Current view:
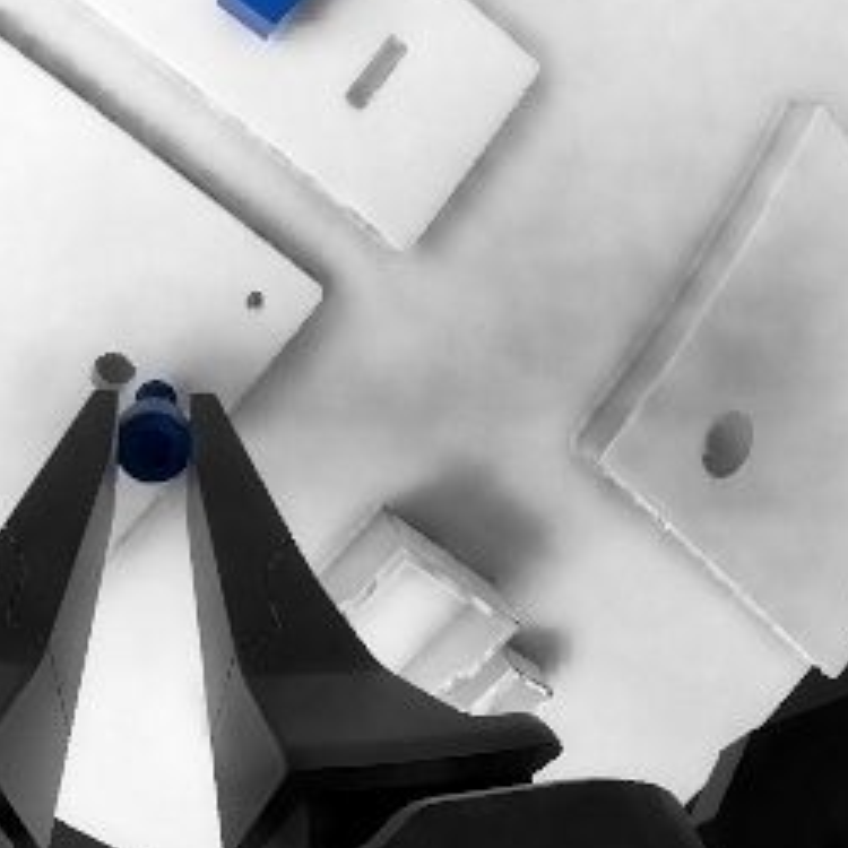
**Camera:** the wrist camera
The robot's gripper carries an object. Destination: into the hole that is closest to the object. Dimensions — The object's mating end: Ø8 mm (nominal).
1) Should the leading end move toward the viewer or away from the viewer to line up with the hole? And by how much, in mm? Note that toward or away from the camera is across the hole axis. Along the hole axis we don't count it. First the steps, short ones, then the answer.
Leading end at (156, 399), hole at (113, 375)
Gap along the axis ≈ 4.4 mm
Pushed straight in, it lands at (156, 392)
Its miss has a component of 8.7 px away from the viewer
Scale that way ≈ 4.79 px/mm
Offset = 8.7 / 4.79 = 1.8 mm
So: Toward, 1.8 mm
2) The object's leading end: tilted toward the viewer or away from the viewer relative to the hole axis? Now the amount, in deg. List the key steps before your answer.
Leading end at (156, 399)
20 mm back along its center line: (153, 432)
If it were straight, that would be at (152, 432)
The difference has a component of 0.5 px toward the viewer
At about 5.51 px/mm, that's 0.5 / 5.51 = 0.1 mm
Its tail end leans asin(0.1 / 20) = 0° that way
So: 0°
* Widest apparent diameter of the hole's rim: 45 px
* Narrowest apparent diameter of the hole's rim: 42 px
